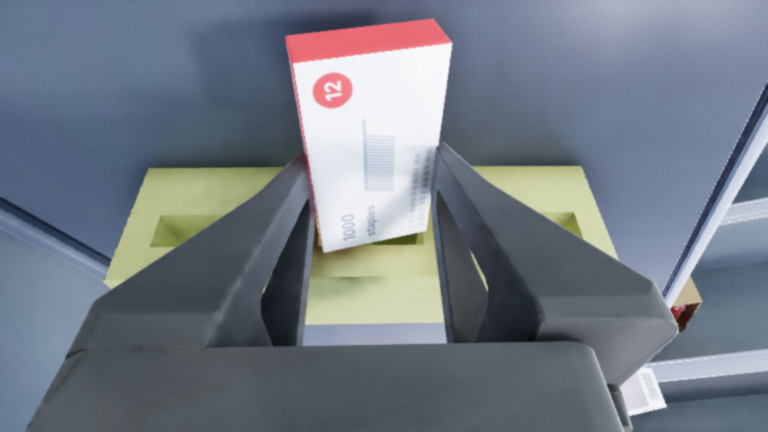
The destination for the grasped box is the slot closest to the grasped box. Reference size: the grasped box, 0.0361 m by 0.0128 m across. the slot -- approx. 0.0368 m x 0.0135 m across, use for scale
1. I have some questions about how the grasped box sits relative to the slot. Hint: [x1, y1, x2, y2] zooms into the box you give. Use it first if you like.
[180, 0, 500, 320]
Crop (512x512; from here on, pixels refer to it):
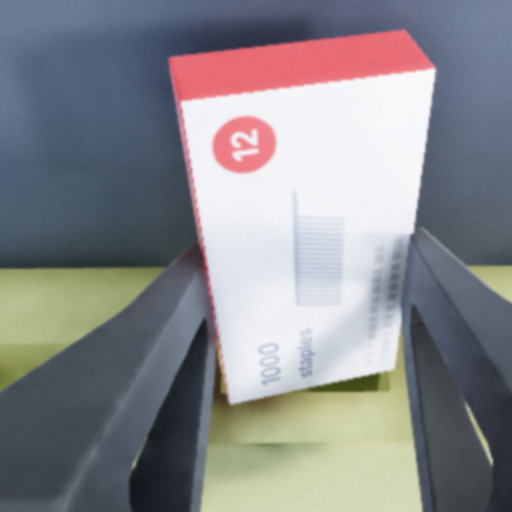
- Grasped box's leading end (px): (306, 364)
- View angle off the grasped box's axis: 39°
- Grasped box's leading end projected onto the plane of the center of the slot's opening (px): (306, 374)
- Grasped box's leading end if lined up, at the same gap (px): (305, 357)
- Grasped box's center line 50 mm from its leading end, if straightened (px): (306, 185)
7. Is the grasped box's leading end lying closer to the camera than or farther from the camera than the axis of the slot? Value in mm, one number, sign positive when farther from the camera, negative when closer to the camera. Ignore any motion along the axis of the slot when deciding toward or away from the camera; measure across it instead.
-2.0
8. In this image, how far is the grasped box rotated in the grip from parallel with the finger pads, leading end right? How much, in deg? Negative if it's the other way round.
0
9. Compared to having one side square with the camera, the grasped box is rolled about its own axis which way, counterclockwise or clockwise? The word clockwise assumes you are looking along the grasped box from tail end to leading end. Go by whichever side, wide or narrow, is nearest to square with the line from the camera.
Counterclockwise
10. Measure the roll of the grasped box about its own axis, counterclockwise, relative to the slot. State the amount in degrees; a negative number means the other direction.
14
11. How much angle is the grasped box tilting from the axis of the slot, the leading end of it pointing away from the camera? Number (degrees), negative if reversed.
-5
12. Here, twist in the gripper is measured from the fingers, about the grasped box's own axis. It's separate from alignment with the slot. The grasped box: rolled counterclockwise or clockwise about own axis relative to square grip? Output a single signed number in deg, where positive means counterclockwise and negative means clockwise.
14
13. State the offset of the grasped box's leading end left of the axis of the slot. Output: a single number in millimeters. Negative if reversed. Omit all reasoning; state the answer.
-0.2
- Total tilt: 5°
